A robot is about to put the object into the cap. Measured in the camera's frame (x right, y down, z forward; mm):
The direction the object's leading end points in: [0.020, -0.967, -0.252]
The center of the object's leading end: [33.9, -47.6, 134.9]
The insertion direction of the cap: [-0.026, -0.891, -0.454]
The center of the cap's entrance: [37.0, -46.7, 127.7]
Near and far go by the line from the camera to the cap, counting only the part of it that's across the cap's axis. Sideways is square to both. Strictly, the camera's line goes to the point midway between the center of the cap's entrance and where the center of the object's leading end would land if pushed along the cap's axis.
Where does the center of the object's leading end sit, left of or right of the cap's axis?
left
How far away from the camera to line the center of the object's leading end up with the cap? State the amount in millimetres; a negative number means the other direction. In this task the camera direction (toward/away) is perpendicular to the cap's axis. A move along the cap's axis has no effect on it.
-5.8
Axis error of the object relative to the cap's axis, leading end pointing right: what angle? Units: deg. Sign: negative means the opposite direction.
-1
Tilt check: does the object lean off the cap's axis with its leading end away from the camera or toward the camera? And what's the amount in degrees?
away, 13°
